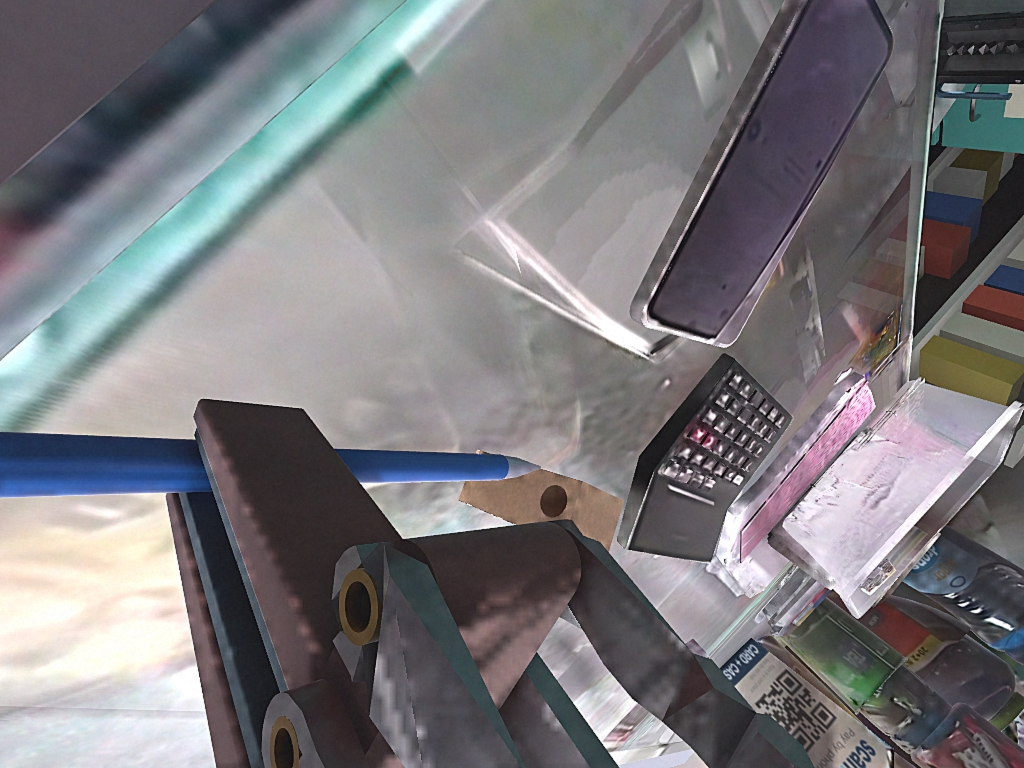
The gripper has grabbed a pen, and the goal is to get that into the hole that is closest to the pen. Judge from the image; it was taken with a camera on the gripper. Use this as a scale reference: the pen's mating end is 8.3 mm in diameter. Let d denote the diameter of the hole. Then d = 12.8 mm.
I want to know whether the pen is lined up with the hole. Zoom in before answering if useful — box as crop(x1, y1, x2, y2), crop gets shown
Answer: crop(470, 390, 640, 560)
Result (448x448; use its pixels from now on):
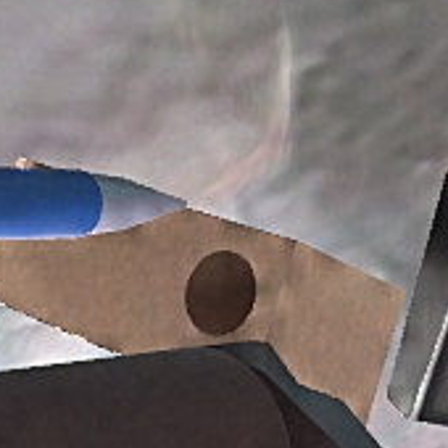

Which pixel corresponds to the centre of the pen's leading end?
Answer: x=184, y=203

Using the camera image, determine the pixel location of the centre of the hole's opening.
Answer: x=220, y=292

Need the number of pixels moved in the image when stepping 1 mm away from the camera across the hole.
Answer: 5.4

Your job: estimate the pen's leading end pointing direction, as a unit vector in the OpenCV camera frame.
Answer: [0.65, 0.13, 0.75]

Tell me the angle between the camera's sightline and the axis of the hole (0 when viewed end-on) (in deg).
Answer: 36.4°

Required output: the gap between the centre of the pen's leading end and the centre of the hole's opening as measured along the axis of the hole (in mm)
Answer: 20.6 mm

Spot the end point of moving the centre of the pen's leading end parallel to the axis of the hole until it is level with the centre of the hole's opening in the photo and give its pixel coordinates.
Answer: x=264, y=240

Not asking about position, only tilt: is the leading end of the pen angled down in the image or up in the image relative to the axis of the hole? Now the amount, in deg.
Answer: Up, 14.6°

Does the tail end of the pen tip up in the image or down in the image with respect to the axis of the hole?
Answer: Down

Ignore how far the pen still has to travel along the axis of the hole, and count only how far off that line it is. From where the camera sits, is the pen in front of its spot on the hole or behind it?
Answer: in front

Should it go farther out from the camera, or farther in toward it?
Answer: Farther out from the camera, 4.1 mm.

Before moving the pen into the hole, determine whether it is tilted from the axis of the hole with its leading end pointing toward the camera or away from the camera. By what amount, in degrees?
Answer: Away, 3.9°
